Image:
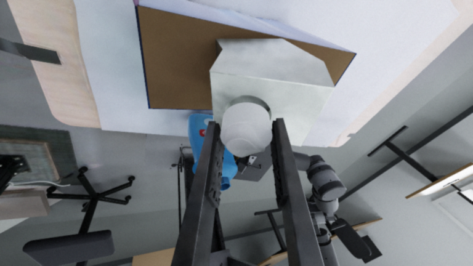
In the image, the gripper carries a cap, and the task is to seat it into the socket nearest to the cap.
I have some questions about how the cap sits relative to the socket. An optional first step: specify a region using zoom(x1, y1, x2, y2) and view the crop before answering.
zoom(180, 50, 310, 180)
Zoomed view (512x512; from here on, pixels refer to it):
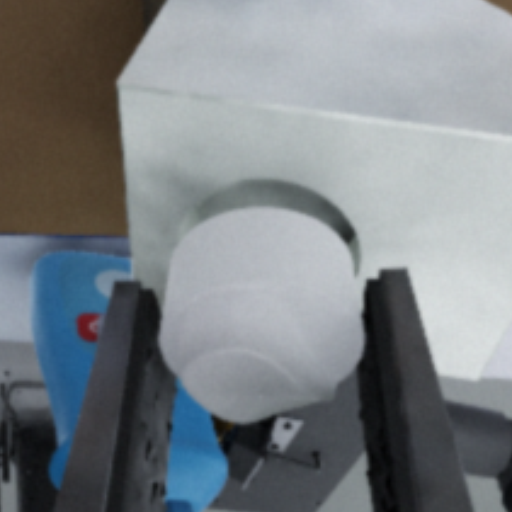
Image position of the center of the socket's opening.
[267, 256]
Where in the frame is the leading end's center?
[260, 276]
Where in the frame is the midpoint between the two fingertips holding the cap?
[261, 327]
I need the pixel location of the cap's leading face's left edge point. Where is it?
[169, 268]
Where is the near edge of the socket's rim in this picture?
[282, 180]
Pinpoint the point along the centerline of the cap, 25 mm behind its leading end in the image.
[260, 400]
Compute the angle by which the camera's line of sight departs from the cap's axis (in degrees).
47°
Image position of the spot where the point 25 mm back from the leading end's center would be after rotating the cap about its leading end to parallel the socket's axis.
[237, 391]
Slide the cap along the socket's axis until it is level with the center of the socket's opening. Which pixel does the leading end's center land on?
[269, 235]
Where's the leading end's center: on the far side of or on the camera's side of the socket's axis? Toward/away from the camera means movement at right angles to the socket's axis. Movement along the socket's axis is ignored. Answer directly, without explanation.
Camera's side
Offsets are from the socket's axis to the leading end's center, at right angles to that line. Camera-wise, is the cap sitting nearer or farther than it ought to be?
nearer
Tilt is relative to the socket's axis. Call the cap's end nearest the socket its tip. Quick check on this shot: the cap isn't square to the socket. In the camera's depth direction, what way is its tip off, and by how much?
Toward the camera, 4°
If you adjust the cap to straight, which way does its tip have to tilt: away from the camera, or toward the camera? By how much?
Away from the camera, 4 degrees
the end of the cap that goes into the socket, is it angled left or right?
left
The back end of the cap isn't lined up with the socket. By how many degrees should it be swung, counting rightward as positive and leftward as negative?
-8°
